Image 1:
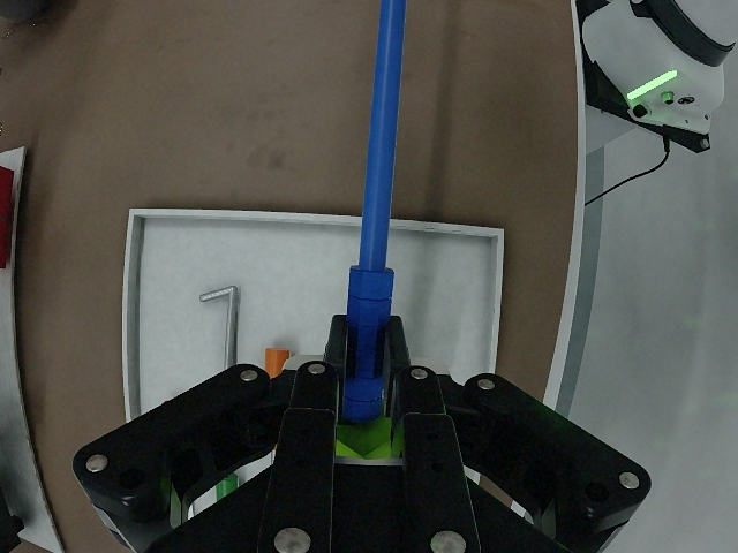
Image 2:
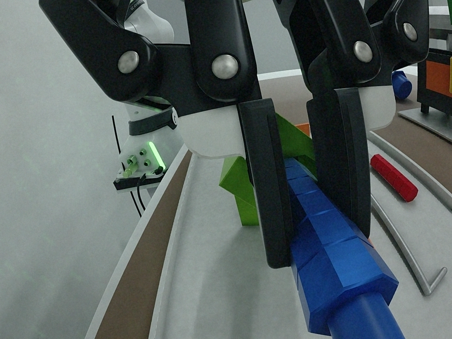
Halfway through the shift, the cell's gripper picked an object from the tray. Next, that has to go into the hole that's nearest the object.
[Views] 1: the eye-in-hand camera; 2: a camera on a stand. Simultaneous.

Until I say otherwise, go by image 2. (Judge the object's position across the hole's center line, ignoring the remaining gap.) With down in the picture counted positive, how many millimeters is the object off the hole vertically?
-1 mm

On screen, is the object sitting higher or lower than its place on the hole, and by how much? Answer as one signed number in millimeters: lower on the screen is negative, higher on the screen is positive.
+1 mm

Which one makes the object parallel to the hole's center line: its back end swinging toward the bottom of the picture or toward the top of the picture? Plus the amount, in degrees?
up, 4.2°

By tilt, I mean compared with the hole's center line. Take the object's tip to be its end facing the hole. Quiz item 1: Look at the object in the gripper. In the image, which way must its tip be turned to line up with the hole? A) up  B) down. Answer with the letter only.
B
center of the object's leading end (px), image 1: (359, 412)
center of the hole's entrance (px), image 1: (345, 412)
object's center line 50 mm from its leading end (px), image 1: (369, 294)
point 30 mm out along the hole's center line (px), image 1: (348, 347)
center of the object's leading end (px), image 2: (286, 178)
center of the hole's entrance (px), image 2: (300, 178)
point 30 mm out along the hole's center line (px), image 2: (329, 211)
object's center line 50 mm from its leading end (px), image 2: (337, 271)
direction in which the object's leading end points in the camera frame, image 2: [0.04, -0.33, 0.94]
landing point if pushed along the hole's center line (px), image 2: (285, 177)
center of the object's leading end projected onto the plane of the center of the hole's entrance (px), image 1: (359, 415)

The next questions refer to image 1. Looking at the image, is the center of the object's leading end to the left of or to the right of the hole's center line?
right

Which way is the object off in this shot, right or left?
It's off to the right.

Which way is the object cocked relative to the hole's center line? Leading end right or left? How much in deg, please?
left, 1.1°
